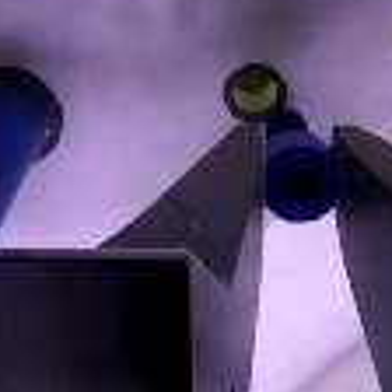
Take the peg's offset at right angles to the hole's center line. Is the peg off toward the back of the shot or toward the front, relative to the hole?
Toward the back

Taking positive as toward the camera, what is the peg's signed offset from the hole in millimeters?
-7.7 mm

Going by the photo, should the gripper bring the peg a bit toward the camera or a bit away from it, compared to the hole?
A bit toward the camera, 7.7 mm.

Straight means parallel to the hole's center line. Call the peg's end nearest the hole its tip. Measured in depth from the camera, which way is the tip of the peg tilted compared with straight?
Away from the camera

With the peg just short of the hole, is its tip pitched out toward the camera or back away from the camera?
Back away from the camera

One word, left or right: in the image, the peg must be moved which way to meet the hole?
left

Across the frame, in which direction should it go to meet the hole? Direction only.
left

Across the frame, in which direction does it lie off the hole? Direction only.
right
